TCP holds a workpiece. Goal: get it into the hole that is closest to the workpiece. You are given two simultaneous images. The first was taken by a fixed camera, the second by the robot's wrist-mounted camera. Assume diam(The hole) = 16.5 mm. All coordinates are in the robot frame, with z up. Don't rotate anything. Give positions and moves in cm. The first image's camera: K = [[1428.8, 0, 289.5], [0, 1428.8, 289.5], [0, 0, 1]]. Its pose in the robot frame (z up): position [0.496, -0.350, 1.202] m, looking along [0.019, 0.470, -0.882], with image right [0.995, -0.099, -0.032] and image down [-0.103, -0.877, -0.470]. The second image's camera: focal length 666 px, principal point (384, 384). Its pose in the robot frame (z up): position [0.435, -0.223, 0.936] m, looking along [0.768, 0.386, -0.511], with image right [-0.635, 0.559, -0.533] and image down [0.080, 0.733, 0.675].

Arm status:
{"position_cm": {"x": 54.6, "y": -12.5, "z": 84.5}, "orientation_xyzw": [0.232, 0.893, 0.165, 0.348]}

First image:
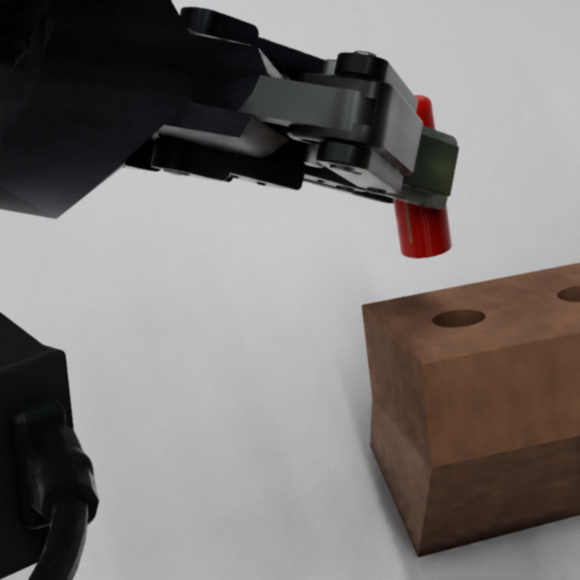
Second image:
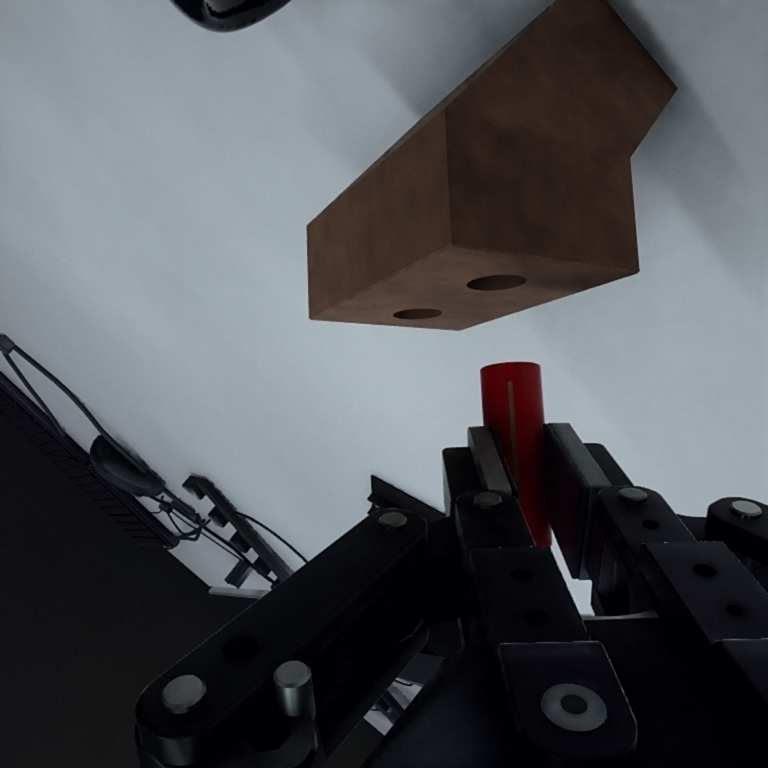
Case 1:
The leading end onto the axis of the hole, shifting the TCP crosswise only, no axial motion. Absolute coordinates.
{"x": 55.4, "y": -12.0, "z": 84.1}
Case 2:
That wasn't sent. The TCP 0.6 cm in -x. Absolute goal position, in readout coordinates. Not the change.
{"x": 54.0, "y": -12.5, "z": 84.5}
